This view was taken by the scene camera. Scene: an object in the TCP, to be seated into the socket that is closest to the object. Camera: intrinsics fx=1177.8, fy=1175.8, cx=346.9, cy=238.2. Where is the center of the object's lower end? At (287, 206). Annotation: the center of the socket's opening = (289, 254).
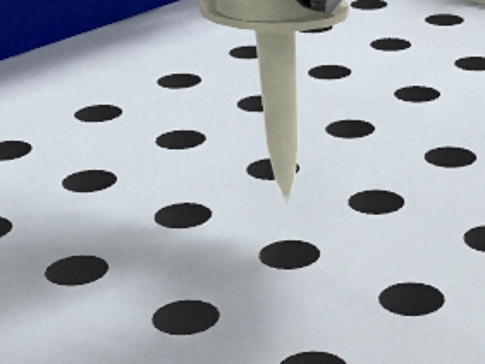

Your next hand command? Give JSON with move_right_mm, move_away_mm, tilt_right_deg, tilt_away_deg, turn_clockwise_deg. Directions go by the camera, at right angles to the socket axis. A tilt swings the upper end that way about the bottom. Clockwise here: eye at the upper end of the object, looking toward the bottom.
{"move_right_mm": 0.1, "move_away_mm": 0.2, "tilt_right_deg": 1, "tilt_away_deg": 1, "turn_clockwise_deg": 0}
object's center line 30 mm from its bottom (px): (274, 27)
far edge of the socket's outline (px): (288, 239)
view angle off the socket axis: 61°
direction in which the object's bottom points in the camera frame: [0.04, 0.88, 0.48]

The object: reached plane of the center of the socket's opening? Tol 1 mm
no
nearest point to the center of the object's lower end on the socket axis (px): (287, 205)
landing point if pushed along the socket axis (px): (289, 255)
